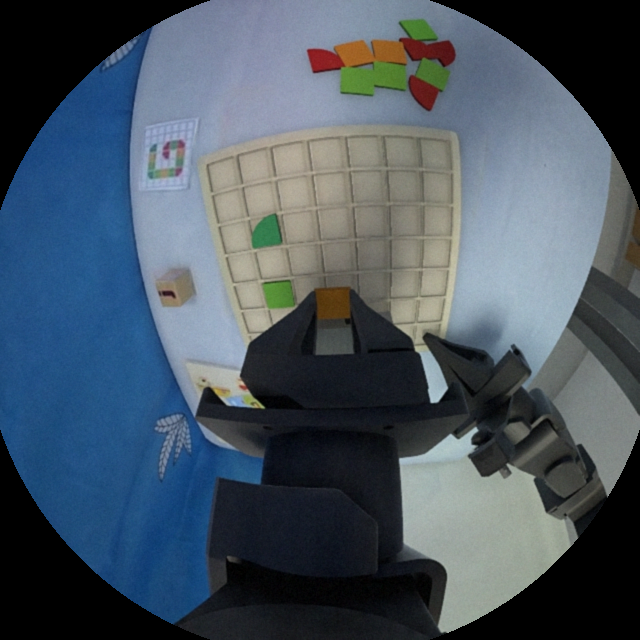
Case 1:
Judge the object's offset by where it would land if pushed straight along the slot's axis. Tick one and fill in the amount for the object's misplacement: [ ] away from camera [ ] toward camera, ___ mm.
Toward camera, 2 mm
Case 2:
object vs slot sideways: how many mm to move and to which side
21 mm, right
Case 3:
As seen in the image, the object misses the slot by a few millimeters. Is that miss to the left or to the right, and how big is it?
To the left, 21 mm
